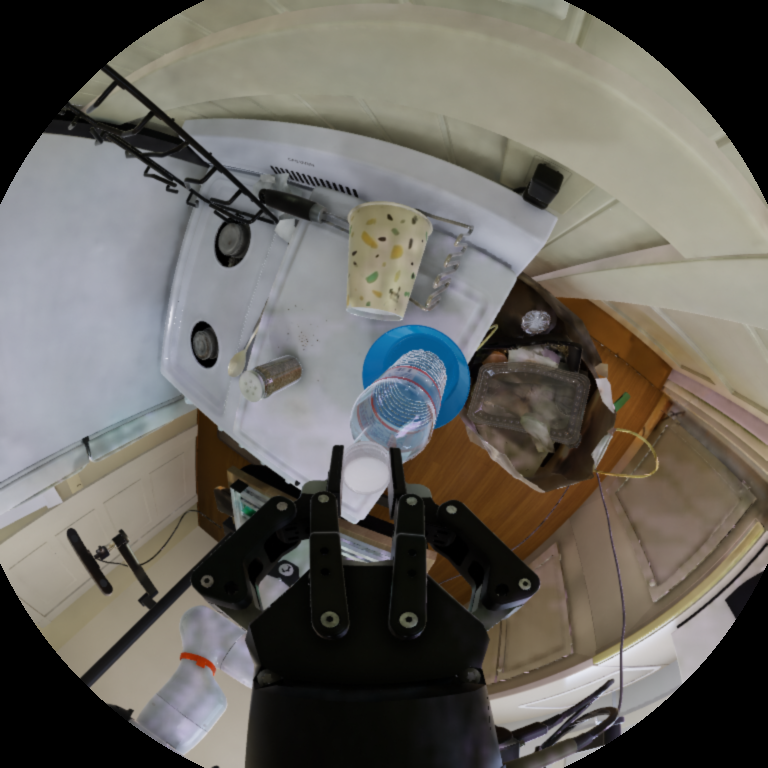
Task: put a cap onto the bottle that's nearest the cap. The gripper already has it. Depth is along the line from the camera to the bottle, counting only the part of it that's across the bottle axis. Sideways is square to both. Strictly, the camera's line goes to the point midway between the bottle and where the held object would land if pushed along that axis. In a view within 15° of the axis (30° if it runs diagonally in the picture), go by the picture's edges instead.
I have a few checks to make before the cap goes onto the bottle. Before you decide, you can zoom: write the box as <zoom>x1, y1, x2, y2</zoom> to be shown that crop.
<zoom>330, 400, 430, 500</zoom>
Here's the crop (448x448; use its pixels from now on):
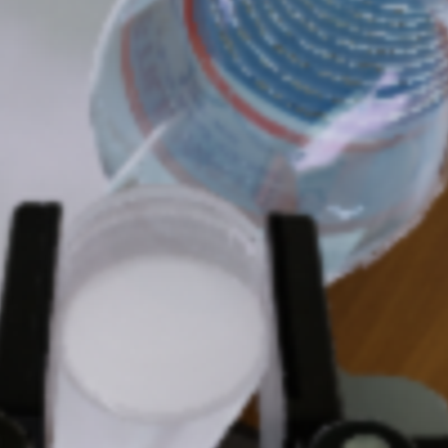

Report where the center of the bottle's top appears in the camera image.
(183,238)

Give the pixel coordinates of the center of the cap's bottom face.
(161,277)

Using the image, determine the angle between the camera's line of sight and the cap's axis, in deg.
34

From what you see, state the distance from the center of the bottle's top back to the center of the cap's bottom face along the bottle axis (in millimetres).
9

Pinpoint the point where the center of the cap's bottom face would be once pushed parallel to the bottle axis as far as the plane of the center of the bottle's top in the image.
(184,243)

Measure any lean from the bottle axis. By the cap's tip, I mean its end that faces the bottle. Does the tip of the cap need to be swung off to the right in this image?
Yes.

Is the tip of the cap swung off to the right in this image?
No.
